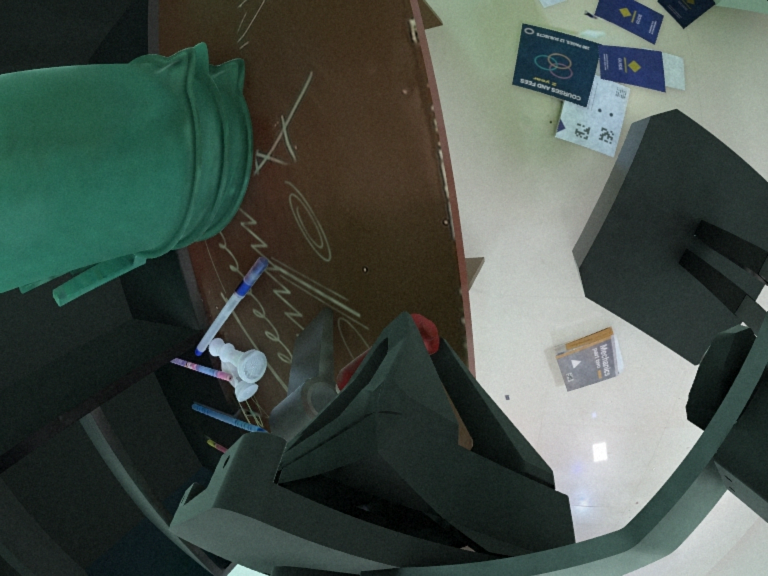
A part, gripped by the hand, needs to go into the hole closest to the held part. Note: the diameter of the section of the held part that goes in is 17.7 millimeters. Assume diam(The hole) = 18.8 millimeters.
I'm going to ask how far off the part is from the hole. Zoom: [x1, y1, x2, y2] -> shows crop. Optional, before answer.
[270, 340, 370, 440]
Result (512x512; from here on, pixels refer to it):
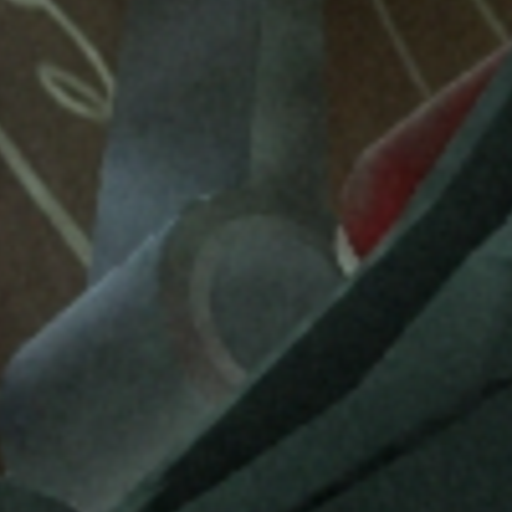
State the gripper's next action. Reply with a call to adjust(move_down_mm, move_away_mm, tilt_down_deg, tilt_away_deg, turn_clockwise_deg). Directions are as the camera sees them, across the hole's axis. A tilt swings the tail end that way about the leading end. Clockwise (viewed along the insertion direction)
adjust(0.2, -3.7, -1, 3, 0)
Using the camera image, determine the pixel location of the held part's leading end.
(370, 252)
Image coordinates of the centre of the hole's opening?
(286, 314)
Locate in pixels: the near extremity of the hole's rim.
(229, 354)
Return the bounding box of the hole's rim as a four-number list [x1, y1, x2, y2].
[209, 234, 361, 396]
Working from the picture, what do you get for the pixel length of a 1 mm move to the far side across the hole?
7.2
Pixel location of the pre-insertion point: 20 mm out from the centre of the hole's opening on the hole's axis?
(388, 242)
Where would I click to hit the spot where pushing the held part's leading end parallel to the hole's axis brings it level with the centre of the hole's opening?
(307, 297)
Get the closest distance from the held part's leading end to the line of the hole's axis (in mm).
3.7
